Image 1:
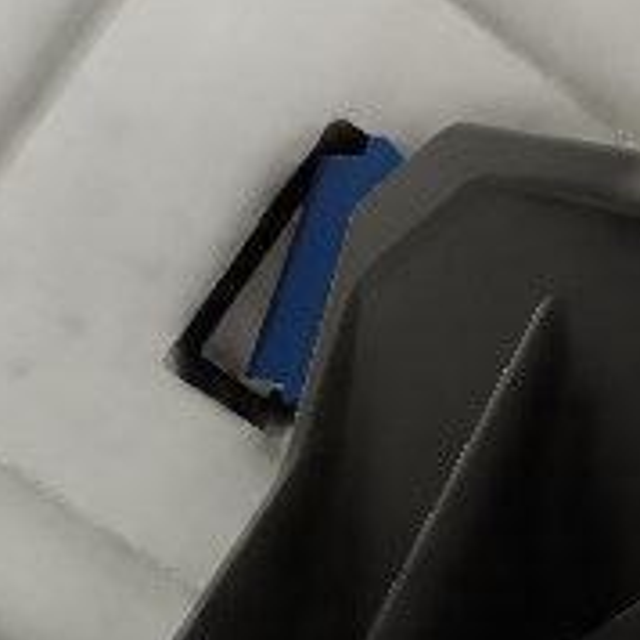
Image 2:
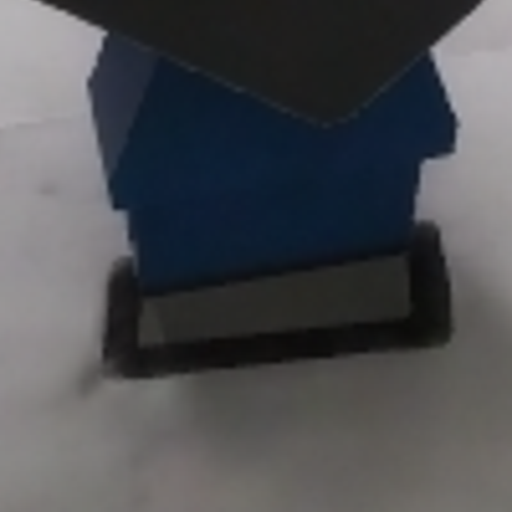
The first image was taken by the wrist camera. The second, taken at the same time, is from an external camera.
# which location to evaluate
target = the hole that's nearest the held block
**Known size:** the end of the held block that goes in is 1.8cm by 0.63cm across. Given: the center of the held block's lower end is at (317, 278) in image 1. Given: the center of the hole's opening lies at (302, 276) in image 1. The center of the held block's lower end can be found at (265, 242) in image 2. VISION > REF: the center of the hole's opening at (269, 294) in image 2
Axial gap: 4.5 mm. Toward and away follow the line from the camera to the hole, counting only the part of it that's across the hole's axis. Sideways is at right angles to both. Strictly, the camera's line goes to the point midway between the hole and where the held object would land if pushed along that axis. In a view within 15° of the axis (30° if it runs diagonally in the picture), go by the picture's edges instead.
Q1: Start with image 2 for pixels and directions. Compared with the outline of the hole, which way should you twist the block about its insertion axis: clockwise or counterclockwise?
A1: Twist it clockwise.
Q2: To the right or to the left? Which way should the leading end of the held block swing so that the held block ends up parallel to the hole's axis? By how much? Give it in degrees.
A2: 9 degrees right
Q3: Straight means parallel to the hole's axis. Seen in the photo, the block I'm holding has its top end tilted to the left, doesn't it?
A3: No
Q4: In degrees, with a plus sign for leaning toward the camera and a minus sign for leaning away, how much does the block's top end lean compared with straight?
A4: +6°
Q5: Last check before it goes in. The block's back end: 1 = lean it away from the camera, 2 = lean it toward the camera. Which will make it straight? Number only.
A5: 1
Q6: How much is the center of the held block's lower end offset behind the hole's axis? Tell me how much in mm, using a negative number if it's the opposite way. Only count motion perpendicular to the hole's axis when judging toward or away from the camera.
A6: 0.5
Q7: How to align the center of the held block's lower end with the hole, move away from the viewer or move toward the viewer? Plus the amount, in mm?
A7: 0.5 mm toward
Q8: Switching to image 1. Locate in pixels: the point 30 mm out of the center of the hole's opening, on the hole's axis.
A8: (427, 353)
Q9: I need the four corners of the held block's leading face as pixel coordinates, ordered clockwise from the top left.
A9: (320, 154), (388, 183), (313, 401), (244, 375)
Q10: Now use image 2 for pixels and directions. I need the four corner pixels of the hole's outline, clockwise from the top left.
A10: (141, 273), (404, 241), (411, 318), (133, 347)
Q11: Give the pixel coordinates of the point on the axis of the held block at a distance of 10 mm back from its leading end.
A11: (267, 131)
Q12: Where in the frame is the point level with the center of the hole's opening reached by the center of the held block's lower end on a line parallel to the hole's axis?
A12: (275, 288)
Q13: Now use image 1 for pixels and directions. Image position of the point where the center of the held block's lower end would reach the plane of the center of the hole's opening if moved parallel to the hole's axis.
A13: (300, 268)
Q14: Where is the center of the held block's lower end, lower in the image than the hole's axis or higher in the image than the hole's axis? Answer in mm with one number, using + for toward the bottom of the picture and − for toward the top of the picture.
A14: -0.5
